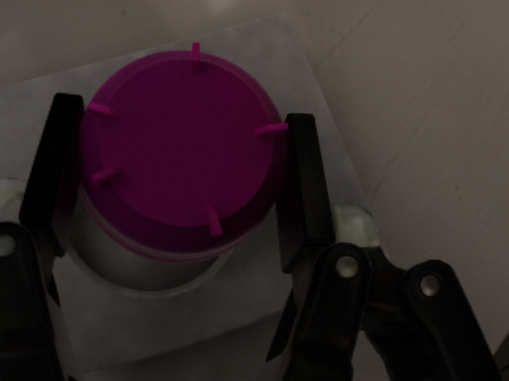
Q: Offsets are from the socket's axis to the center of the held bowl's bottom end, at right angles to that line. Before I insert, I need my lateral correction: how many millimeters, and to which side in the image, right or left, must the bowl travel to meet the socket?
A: 8.1 mm, left
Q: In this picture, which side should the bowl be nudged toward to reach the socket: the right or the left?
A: It should be nudged toward the left.
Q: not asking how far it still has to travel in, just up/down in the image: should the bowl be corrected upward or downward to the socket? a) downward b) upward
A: a
